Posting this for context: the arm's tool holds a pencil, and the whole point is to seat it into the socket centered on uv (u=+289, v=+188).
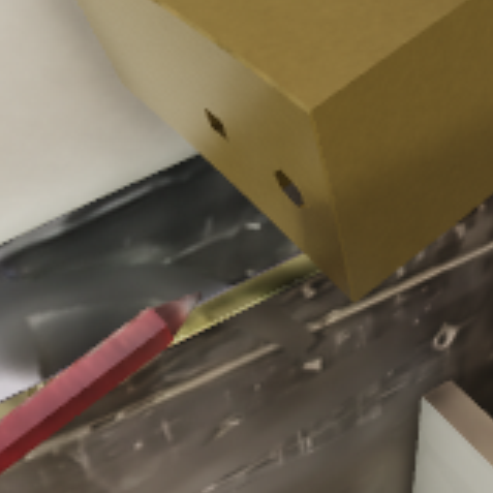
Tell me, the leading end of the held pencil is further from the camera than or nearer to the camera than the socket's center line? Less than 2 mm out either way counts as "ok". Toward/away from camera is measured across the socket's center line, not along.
Further
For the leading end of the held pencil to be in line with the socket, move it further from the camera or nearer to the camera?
Nearer
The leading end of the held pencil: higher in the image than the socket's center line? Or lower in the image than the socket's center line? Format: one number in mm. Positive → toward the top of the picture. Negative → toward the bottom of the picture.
-5.6
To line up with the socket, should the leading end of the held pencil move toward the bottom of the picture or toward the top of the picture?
Up
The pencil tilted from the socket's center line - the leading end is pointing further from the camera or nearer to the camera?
Further
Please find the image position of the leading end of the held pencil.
(202, 292)
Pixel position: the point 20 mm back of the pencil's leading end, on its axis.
(117, 357)
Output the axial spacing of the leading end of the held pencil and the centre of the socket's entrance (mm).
22.8
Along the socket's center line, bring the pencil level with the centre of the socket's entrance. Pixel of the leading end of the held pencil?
(297, 221)
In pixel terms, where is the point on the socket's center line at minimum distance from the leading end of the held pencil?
(188, 263)
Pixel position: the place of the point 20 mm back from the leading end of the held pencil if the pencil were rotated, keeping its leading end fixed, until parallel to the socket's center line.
(116, 356)
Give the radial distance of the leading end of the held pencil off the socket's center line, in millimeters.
11.1
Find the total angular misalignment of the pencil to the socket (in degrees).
8.7
